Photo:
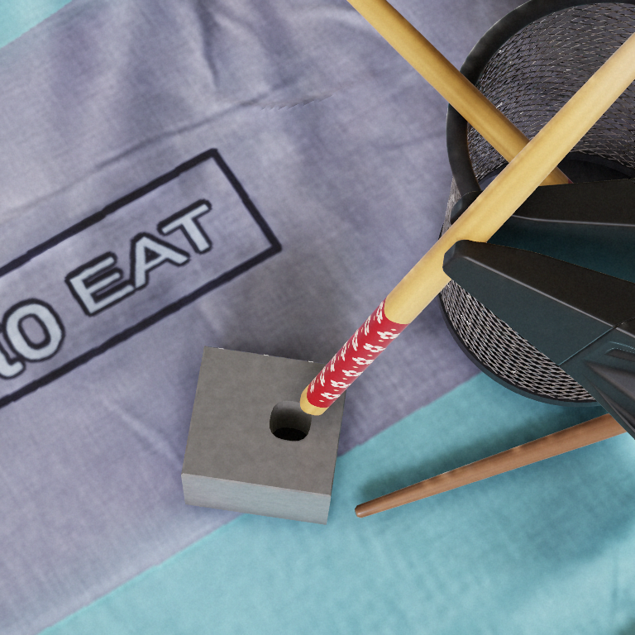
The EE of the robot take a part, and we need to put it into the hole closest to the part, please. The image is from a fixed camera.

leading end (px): [312, 402]
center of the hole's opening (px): [290, 420]
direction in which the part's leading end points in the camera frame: [-0.24, 0.31, 0.92]
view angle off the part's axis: 21°
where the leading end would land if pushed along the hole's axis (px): [311, 412]
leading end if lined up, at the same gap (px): [291, 411]
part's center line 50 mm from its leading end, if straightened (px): [319, 339]
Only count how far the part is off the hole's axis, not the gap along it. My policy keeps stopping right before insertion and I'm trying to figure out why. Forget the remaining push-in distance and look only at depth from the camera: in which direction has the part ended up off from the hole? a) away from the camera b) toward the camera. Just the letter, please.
a
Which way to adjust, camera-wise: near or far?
Near.
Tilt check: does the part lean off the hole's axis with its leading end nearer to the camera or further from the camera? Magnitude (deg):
further, 2°
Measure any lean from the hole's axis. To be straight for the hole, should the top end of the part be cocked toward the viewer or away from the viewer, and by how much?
Away from the viewer, 2°
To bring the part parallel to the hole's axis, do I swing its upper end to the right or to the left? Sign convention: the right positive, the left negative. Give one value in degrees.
-12
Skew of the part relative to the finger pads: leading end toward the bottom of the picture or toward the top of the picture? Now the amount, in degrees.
0°
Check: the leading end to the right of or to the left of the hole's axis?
right
